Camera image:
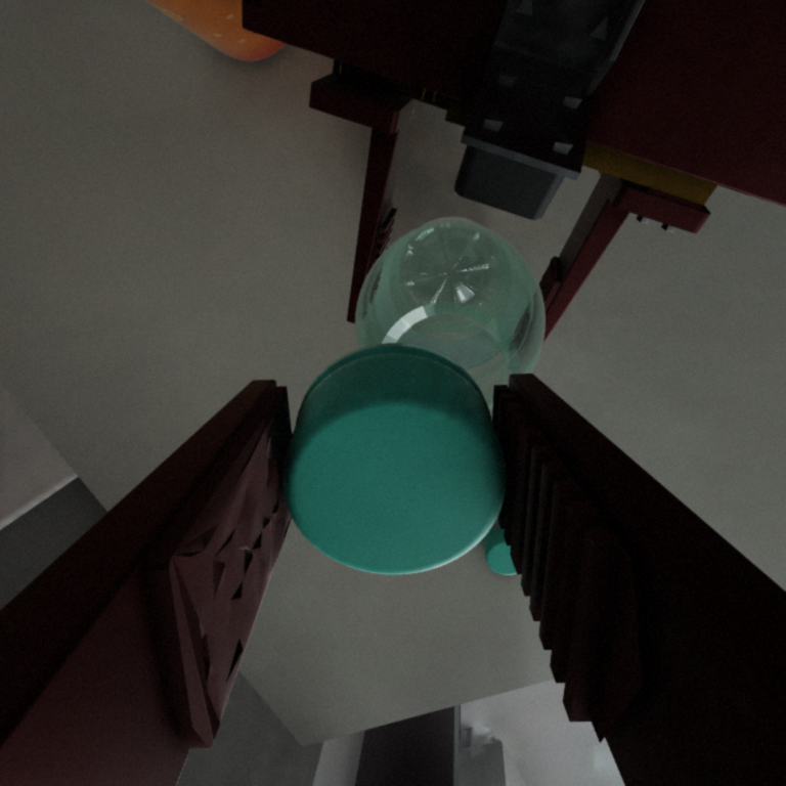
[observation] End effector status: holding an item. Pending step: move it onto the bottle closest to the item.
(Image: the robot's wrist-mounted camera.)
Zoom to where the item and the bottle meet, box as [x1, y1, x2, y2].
[240, 210, 580, 550]
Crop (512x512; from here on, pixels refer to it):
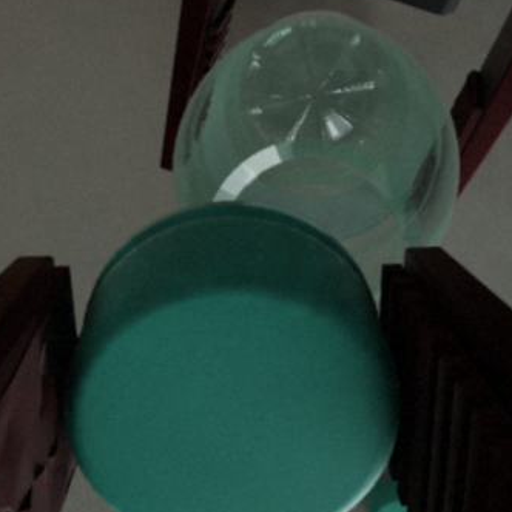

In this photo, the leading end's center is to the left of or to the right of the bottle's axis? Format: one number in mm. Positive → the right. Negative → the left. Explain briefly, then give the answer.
Leading end at [231, 337], bottle at [310, 248]
Gap along the axis ≈ 32.2 mm
Pushed straight on, it lands at [254, 247]
Its miss has a component of 54.9 px to the left
Scale that way ≈ 6.42 px/mm
Offset = 54.9 / 6.42 = 8.6 mm
=> -8.6

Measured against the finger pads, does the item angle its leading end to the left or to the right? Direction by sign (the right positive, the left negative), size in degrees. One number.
0

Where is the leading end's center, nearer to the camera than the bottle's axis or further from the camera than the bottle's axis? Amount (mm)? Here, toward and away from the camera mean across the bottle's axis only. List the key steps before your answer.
Leading end at [231, 337], bottle at [310, 248]
Gap along the axis ≈ 32.2 mm
Pushed straight on, it lands at [254, 247]
Its miss has a component of 7.2 px further from the camera
Scale that way ≈ 6.06 px/mm
Offset = 7.2 / 6.06 = 1.2 mm
=> further, 1.2 mm

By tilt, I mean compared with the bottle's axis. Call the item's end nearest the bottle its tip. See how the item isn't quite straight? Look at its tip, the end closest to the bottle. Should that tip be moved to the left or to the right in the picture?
Right

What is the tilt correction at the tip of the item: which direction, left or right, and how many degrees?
Right, 8°

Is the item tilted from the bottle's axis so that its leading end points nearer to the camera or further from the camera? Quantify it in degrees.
nearer, 3°

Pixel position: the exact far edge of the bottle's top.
[294, 344]

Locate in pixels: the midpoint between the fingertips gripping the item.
[231, 347]

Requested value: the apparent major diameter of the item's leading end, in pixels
289 px

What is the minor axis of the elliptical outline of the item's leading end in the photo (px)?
250 px

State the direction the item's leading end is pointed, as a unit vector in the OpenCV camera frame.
[-0.01, -0.43, 0.90]

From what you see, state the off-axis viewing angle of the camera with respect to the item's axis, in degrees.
30°

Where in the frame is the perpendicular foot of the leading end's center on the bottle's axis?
[306, 339]
